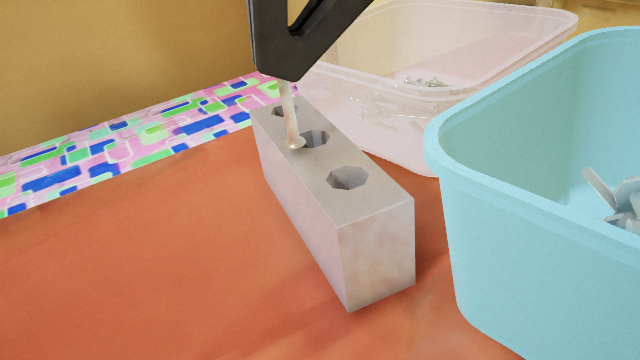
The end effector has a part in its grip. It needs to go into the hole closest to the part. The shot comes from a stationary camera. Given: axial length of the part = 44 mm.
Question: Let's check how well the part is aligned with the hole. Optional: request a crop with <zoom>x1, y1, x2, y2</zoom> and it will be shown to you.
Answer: <zoom>230, 50, 390, 210</zoom>
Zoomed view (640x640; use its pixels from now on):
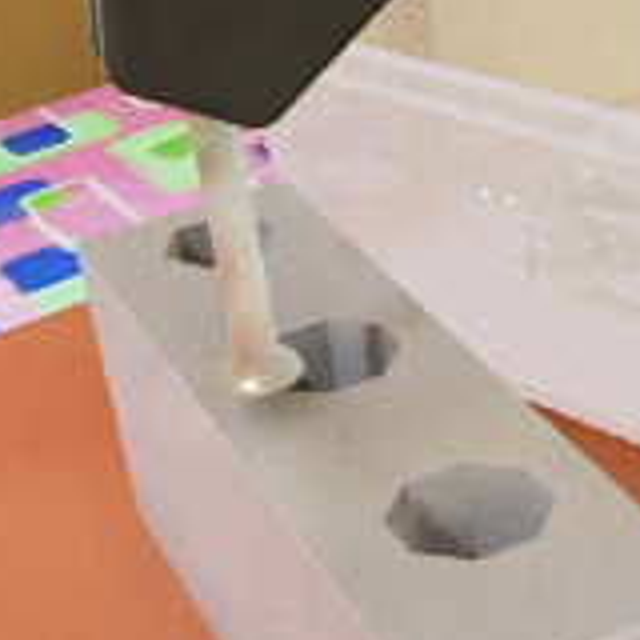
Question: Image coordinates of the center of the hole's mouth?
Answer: (327, 355)
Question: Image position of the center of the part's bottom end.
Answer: (263, 383)
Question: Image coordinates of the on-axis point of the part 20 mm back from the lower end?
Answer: (223, 181)
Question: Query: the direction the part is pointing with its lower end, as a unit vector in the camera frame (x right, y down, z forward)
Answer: [0.14, 0.82, 0.56]
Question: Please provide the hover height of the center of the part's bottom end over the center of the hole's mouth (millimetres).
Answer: 2 mm
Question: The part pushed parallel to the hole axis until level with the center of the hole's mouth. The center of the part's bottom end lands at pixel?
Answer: (266, 401)
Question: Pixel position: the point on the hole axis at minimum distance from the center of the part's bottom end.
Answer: (324, 337)
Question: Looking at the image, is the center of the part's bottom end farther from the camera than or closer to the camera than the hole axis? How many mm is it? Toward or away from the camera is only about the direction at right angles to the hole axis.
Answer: closer, 7 mm
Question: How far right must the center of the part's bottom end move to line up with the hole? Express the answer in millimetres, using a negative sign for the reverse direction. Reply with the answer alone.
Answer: 6
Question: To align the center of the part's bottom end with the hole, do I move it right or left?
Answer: right
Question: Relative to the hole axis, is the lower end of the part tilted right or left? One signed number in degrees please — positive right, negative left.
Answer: 0
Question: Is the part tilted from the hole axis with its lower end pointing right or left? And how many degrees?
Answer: 0 degrees
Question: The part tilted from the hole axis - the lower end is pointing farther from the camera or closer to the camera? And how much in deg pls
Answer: 0 degrees
